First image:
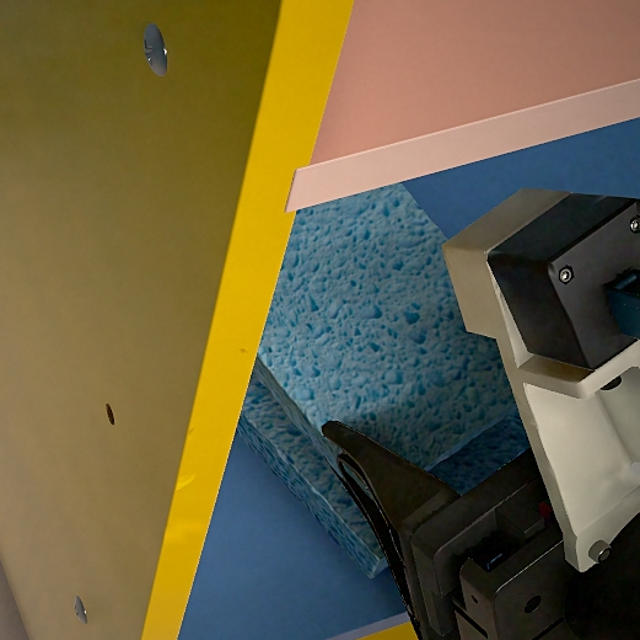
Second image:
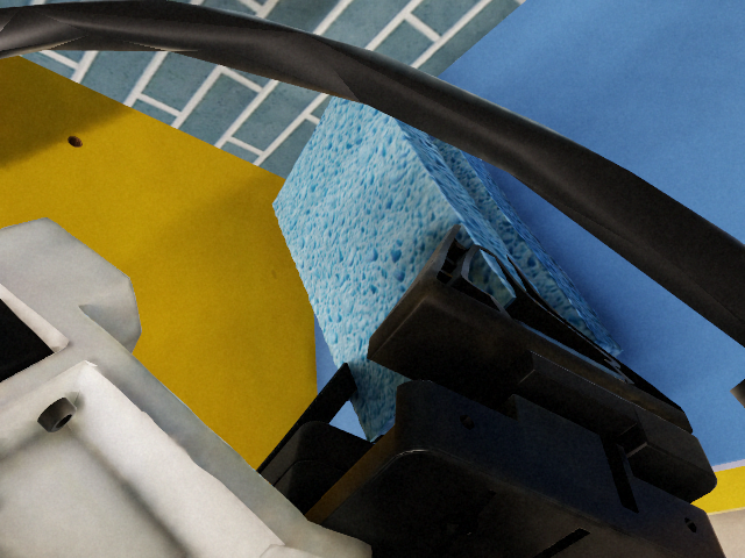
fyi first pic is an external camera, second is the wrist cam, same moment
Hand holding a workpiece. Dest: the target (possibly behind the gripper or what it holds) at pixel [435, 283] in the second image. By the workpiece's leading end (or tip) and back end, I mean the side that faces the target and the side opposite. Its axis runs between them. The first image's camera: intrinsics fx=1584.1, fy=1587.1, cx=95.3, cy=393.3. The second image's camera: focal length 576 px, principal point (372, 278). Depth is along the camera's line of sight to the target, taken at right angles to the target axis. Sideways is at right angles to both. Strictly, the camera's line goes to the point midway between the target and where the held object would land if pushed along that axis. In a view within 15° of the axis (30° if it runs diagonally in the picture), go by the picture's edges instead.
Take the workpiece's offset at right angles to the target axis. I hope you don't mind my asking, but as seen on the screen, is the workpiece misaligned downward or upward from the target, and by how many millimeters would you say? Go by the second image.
Upward, 7 mm
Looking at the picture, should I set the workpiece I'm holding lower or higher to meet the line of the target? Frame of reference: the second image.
lower
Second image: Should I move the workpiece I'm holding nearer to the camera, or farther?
I should move it nearer.
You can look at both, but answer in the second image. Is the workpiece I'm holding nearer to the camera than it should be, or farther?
It's farther than it should be.
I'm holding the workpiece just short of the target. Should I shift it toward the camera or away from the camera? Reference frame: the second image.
I should shift it toward the camera.
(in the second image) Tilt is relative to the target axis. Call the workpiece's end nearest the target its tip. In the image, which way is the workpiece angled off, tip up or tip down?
Tip up
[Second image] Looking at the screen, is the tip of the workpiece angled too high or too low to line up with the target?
Too high
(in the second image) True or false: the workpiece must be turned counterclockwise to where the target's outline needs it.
True
